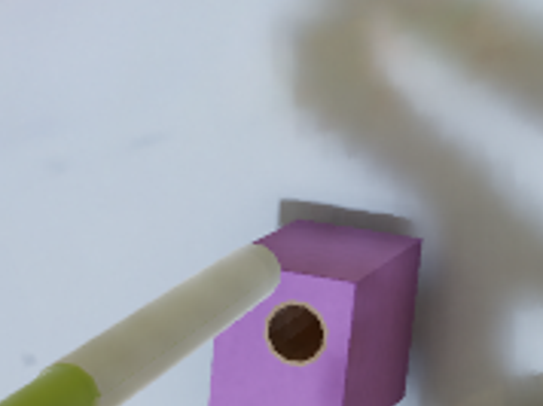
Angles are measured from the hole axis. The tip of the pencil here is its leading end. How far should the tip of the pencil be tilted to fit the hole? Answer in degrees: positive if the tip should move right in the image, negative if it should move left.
+2°
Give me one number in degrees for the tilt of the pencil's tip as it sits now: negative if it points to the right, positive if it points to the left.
+2°
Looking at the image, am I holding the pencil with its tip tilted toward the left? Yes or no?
Yes
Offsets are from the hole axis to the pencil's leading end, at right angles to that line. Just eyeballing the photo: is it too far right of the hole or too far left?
It's too far right.
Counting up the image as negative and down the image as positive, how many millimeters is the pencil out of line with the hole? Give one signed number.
-20.1 mm
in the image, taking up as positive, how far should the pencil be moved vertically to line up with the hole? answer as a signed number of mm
-20.1 mm
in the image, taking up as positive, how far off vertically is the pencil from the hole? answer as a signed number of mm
+20.1 mm
